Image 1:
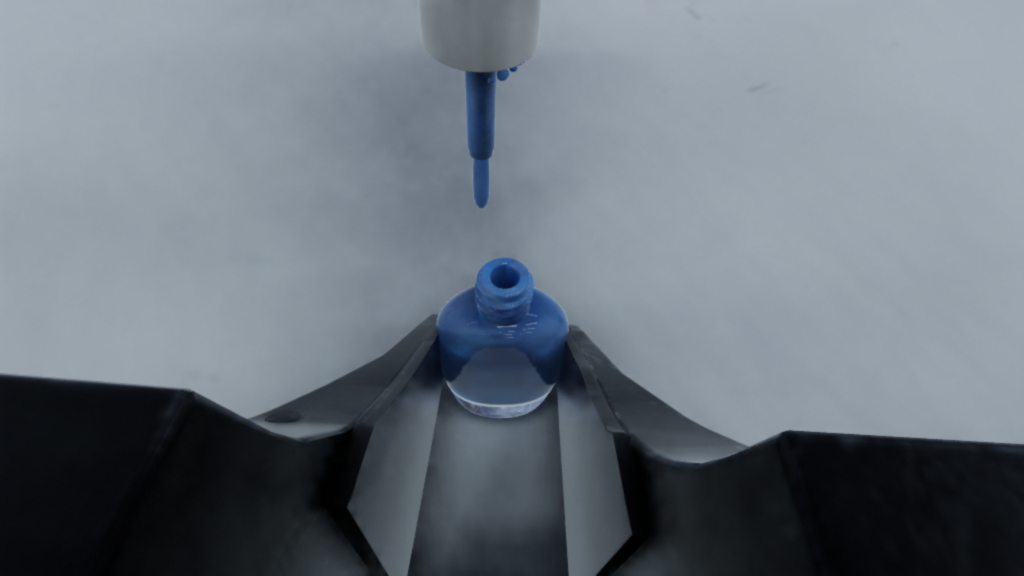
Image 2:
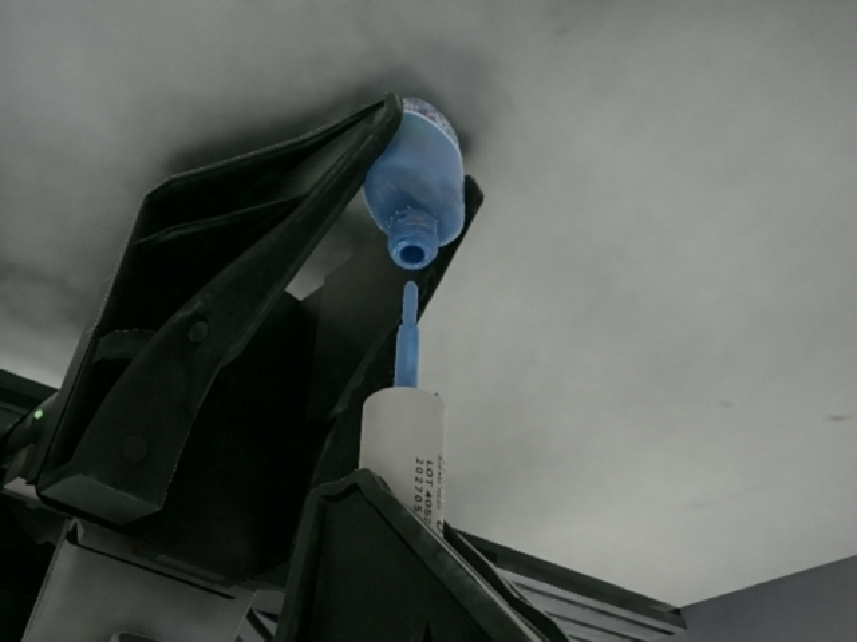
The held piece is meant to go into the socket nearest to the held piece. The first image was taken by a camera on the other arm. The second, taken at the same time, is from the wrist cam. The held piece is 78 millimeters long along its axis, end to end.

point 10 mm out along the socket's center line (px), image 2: (411, 284)
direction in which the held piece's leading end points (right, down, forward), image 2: [0.02, -0.77, 0.63]
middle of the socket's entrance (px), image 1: (504, 276)
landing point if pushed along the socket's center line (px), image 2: (412, 234)
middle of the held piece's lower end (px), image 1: (481, 205)
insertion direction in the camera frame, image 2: [0.00, -0.77, 0.64]
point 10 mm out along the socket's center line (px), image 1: (506, 245)
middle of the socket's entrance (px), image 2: (412, 255)
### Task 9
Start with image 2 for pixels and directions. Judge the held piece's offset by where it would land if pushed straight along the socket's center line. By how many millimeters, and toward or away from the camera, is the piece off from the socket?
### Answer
7 mm toward the camera.
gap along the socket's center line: 16 mm
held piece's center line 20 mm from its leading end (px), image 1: (480, 121)
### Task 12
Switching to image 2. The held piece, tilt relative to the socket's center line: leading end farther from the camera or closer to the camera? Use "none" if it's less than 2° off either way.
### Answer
none
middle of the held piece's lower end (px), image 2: (411, 282)
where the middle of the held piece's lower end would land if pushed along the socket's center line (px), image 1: (481, 258)
